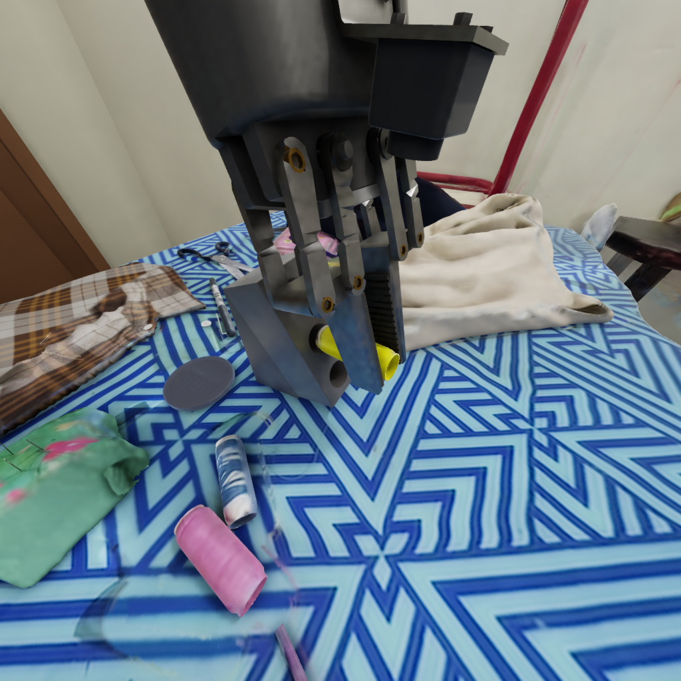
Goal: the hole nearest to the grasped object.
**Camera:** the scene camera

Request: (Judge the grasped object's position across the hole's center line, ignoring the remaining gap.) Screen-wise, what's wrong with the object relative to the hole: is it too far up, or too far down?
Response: It's too far up on the screen.
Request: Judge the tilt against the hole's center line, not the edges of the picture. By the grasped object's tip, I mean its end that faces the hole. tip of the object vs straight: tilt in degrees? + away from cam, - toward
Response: -6°
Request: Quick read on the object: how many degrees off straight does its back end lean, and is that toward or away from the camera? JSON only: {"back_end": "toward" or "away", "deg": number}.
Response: {"back_end": "away", "deg": 6}
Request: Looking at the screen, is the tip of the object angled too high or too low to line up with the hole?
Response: Too high
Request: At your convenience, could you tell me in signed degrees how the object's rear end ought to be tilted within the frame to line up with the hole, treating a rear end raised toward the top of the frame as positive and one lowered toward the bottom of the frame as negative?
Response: +16°
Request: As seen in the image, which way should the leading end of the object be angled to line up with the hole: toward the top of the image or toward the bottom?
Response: bottom
